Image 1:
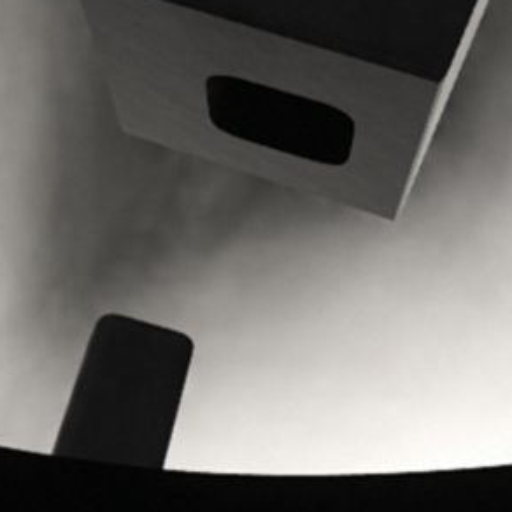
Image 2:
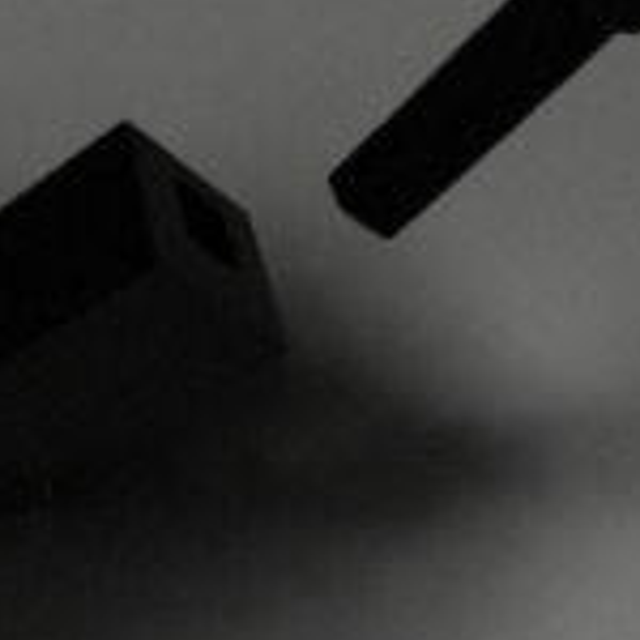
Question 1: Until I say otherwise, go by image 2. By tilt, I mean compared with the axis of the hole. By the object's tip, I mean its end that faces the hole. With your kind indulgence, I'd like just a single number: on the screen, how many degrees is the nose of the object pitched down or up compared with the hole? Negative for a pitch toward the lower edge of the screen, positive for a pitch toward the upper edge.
-10°

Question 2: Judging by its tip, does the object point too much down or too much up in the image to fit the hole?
down

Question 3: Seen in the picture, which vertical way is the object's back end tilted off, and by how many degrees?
Up, 10°

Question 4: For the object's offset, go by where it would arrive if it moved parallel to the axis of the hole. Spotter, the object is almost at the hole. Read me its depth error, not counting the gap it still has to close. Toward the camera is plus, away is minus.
-3.2 mm

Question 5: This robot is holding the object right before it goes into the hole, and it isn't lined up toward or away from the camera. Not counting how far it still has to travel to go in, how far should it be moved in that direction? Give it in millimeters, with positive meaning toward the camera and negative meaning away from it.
+3.2 mm

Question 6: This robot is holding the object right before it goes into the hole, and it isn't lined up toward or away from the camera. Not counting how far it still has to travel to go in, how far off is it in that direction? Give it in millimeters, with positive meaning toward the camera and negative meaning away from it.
-3.2 mm

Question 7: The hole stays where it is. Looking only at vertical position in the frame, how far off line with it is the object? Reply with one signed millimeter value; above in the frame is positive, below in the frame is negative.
-9.3 mm

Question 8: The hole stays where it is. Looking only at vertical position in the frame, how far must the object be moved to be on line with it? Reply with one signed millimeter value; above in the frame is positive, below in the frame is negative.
+9.3 mm

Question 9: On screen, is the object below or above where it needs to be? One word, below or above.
below
